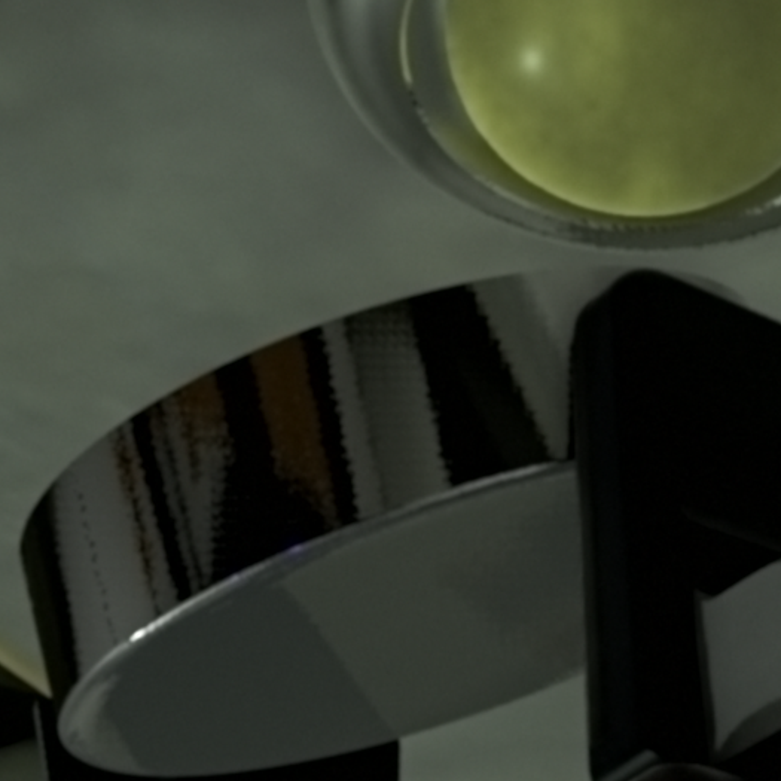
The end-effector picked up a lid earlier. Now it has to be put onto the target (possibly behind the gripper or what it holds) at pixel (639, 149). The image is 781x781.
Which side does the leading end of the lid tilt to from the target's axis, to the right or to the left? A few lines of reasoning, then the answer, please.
Leading end at (406, 468)
10 mm back along its center line: (442, 578)
If it were straight, that would be at (391, 571)
The difference has a component of 49.9 px to the right
At about 12.46 px/mm, that's 49.9 / 12.46 = 4.0 mm
Its tail end leans asin(4.0 / 10) = 24° that way, so its leading end points to the left
So: left
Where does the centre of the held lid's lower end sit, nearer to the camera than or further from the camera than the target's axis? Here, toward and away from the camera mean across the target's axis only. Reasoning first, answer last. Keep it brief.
Leading end at (406, 468), target at (639, 149)
Gap along the axis ≈ 41.5 mm
Pushed straight on, it lands at (456, 121)
Its miss has a component of 10.5 px nearer to the camera
Scale that way ≈ 7.35 px/mm
Offset = 10.5 / 7.35 = 1.4 mm
So: nearer
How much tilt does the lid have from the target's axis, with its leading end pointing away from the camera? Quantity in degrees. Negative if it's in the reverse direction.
-14
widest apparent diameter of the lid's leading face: 777 px
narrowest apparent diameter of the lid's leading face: 274 px
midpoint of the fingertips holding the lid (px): (461, 488)
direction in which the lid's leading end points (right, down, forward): [-0.32, -0.87, 0.38]
